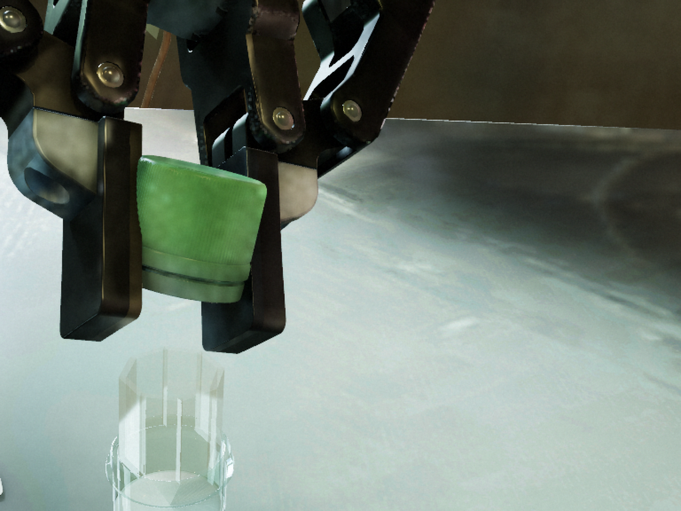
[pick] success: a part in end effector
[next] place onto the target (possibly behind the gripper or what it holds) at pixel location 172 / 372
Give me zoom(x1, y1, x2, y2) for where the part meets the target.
zoom(50, 110, 410, 470)
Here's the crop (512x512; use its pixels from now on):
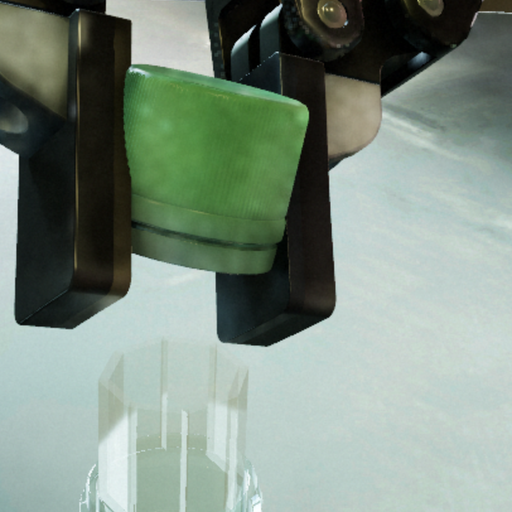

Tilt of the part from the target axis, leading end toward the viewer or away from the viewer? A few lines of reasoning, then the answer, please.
If it were straight, the part would be seen about 63° from end-on
It's seen about 80° from end-on
Its top leans 80 - 63 = 17° away from the viewer, so its leading end points toward the viewer
Answer: Toward

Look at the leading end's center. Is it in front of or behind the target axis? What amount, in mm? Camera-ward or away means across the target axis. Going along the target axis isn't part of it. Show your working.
Leading end at (181, 248), target at (175, 372)
Gap along the axis ≈ 17.6 mm
Pushed straight on, it lands at (179, 360)
Its miss has a component of 11.7 px away from the viewer
Scale that way ≈ 3.8 px/mm
Offset = 11.7 / 3.8 = 3.1 mm
Answer: Behind, 3.1 mm

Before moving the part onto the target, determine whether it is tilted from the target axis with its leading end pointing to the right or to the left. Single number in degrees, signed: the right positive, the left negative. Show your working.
Leading end at (181, 248)
20 mm back along its center line: (214, 104)
If it were straight, that would be at (183, 110)
The difference has a component of 31.7 px to the right
At about 7.73 px/mm, that's 31.7 / 7.73 = 4.1 mm
Its top leans asin(4.1 / 20) = 12° that way, so its leading end points to the left
Answer: -12

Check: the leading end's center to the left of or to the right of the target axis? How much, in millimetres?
Right, 0.6 mm

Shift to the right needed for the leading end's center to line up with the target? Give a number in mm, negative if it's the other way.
-0.6
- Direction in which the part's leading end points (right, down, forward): [-0.24, 0.96, 0.11]
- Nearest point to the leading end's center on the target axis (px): (176, 259)
